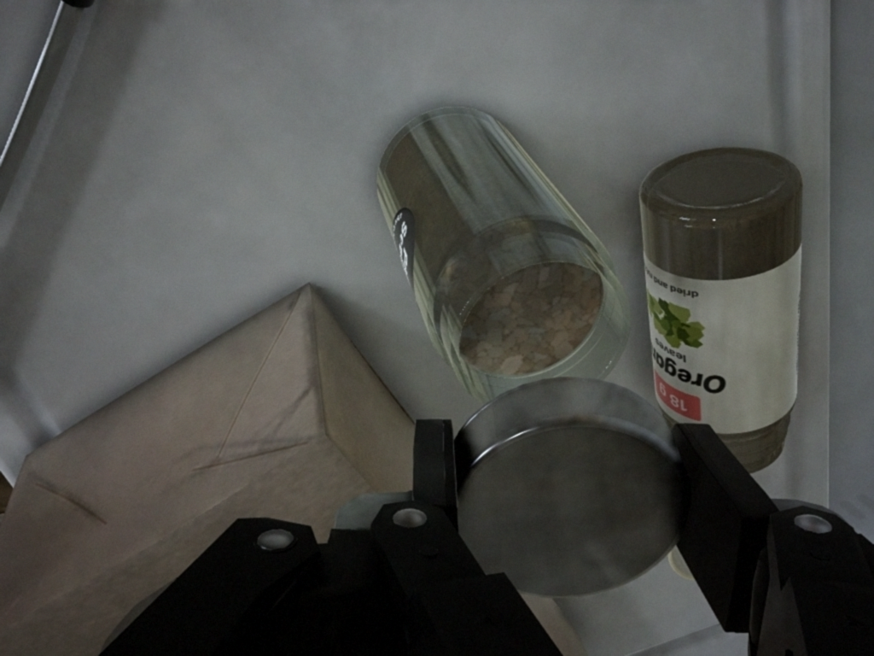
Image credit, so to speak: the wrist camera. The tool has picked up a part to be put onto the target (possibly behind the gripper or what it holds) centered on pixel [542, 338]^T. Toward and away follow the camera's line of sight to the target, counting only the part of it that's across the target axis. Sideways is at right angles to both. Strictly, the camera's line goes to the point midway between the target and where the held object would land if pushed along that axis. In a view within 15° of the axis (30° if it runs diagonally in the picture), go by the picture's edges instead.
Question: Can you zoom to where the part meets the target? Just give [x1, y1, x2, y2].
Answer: [340, 190, 790, 640]
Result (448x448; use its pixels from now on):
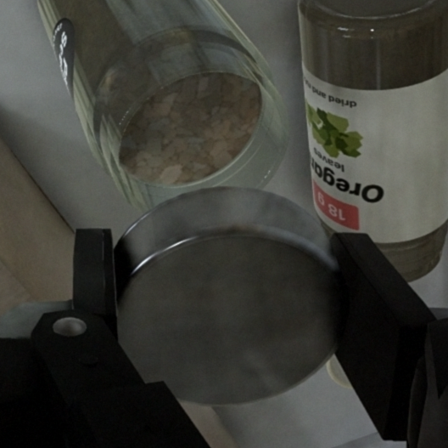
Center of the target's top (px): [201, 148]
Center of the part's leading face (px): [219, 279]
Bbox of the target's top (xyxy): [110, 64, 290, 224]
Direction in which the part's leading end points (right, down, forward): [-0.02, -0.52, 0.85]
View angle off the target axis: 37°
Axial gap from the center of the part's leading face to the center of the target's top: 22.1 mm
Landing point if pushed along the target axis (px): [186, 212]
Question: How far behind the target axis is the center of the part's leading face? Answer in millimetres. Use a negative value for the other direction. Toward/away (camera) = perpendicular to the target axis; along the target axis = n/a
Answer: 13.4
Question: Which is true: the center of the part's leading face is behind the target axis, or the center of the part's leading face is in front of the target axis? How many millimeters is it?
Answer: Behind, 13.4 mm
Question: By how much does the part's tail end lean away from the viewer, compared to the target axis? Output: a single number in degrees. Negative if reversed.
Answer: -5
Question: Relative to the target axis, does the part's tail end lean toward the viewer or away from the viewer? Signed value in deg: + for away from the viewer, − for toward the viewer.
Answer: -5
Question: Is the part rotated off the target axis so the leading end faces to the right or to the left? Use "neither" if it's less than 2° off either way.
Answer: Right
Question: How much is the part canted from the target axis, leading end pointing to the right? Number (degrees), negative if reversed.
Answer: 9
